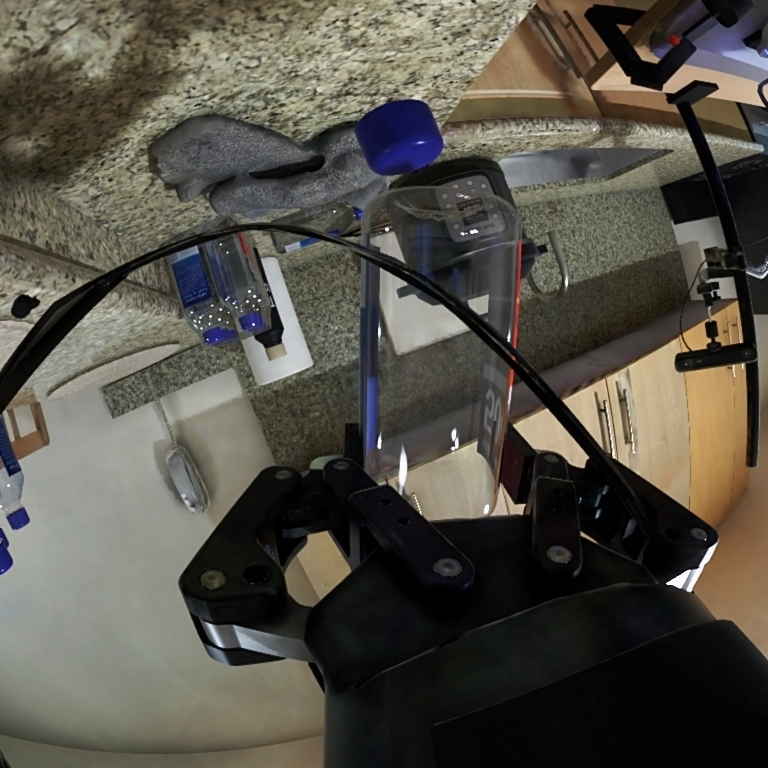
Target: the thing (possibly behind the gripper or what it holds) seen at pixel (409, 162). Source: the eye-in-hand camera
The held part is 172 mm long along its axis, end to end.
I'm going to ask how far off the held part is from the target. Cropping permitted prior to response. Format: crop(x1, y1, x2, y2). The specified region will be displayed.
crop(280, 40, 680, 440)
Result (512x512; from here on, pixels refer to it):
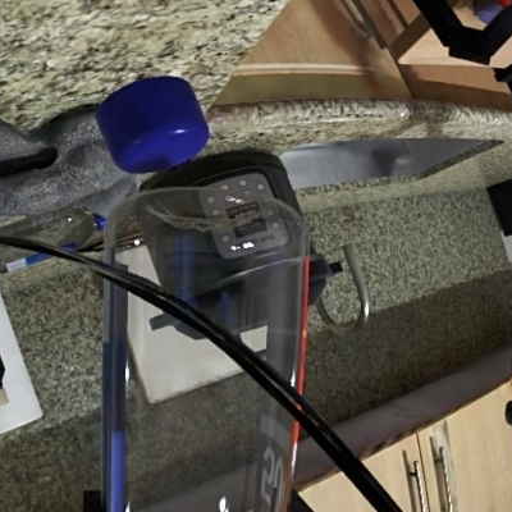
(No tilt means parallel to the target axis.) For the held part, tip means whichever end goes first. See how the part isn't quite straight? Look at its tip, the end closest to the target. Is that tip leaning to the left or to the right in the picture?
Right
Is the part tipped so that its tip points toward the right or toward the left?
Its tip points toward the right.
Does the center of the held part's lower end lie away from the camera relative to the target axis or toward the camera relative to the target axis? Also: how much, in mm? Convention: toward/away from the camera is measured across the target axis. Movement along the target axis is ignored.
Away, 14.5 mm
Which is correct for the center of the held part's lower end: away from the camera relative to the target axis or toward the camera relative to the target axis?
Away
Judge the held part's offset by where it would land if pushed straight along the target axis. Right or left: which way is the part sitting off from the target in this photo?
right
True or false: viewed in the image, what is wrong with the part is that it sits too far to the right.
True
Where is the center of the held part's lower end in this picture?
[205, 205]
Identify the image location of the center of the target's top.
[166, 156]
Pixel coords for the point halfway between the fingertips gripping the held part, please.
[187, 509]
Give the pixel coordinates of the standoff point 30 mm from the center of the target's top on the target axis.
[200, 246]
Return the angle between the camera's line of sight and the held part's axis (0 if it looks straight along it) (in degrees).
76°
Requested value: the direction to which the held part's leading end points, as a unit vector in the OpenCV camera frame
[0.02, -0.97, -0.24]
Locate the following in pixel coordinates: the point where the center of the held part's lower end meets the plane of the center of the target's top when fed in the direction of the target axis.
[188, 164]
